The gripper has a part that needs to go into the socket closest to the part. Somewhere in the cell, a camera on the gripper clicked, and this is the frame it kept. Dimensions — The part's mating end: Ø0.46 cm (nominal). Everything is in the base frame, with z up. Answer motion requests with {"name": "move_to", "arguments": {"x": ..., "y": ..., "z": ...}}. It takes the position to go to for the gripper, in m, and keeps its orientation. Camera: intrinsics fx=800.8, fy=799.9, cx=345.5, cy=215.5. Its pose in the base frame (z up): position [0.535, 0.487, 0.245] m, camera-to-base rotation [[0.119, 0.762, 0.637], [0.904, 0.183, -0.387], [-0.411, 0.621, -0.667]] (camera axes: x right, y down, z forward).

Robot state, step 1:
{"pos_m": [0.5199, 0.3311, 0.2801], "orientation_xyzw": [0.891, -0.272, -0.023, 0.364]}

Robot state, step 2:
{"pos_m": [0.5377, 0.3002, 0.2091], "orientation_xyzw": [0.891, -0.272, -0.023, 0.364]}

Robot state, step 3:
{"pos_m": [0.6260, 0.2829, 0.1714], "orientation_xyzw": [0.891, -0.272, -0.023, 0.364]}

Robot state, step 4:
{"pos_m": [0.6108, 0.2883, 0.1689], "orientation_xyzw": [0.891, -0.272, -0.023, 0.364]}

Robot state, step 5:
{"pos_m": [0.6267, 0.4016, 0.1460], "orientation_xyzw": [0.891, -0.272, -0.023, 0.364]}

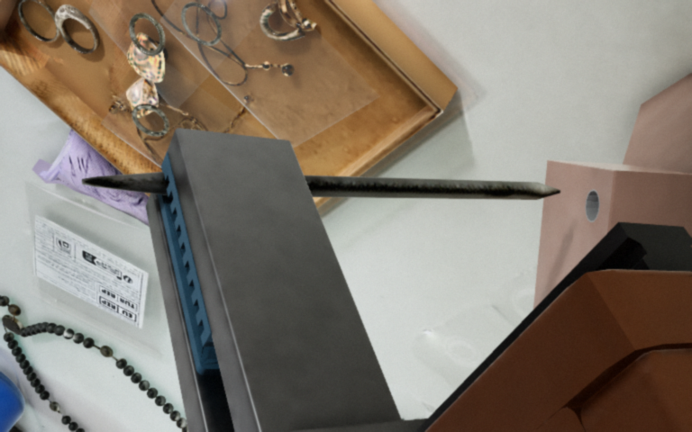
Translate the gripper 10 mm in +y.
{"name": "move_to", "arguments": {"x": 0.6267, "y": 0.4116, "z": 0.1460}}
